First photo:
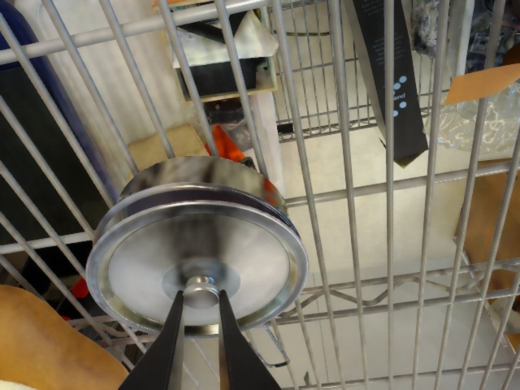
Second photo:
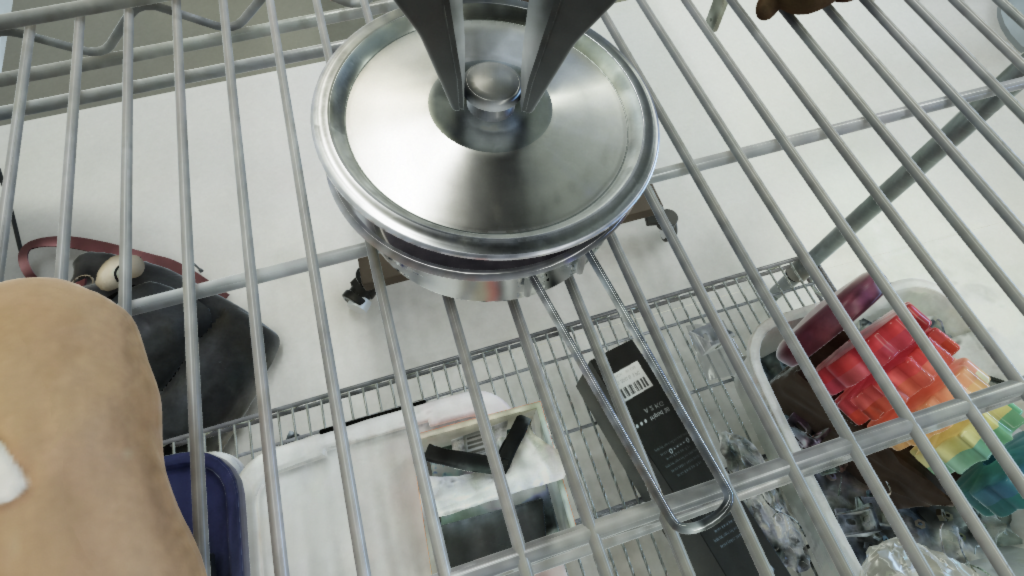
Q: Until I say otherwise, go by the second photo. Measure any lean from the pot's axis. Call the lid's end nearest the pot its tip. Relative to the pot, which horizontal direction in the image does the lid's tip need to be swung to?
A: Right

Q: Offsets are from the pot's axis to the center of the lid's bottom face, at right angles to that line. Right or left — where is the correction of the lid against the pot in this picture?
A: Left

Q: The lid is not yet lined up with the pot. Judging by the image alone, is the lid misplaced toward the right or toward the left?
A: Toward the right
